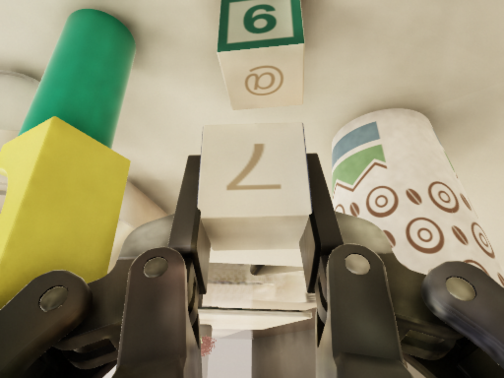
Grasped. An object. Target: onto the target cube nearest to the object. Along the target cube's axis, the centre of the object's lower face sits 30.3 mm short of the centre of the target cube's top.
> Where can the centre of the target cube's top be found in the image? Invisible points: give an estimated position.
(264, 81)
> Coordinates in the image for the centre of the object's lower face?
(254, 150)
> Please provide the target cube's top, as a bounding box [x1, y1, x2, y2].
[215, 42, 305, 111]
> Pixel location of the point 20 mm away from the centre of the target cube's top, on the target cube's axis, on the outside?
(264, 123)
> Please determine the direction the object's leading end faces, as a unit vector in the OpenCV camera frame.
[-0.01, -0.89, 0.46]
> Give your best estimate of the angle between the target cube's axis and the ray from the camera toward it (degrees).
44 deg
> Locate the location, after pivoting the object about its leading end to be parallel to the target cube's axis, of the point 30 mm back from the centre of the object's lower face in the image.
(254, 235)
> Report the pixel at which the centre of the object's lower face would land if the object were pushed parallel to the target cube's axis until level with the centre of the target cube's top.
(254, 84)
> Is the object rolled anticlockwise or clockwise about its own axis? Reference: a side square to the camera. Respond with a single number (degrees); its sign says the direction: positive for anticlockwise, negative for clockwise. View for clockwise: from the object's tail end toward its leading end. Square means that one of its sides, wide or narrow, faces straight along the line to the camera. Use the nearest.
+1
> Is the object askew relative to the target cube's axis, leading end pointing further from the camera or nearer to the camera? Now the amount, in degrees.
0 deg
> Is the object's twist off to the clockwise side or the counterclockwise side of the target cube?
clockwise
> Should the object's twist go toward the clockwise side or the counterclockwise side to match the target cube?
counterclockwise
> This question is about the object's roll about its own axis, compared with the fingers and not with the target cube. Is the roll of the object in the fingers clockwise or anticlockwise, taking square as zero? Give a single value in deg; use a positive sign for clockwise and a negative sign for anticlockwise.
-1
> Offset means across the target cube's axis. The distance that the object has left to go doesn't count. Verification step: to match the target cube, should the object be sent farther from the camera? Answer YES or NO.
NO
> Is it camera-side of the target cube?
No.
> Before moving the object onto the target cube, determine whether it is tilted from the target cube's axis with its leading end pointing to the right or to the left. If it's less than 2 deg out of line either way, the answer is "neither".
neither
